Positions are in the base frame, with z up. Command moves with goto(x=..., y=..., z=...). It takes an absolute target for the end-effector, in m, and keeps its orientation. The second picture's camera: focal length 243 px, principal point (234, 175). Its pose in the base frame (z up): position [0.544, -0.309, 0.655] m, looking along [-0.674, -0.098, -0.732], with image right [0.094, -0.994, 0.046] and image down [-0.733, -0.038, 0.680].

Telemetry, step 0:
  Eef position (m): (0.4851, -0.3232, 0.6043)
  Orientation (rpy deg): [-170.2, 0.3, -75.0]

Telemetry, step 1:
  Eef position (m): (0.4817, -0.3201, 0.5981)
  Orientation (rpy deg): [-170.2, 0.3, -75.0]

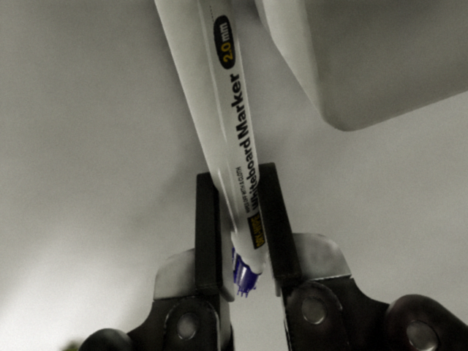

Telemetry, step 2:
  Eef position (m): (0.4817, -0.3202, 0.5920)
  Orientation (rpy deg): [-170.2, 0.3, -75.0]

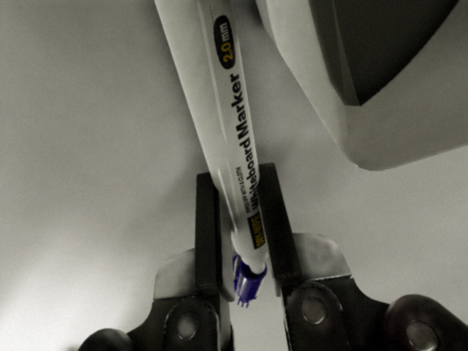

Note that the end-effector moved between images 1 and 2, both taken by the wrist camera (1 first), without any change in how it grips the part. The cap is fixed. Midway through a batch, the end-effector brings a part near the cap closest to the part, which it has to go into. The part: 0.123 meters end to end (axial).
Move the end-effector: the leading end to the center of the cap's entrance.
goto(x=0.4733, y=-0.3192, z=0.5842)
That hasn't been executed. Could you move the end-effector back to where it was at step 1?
goto(x=0.4817, y=-0.3201, z=0.5981)
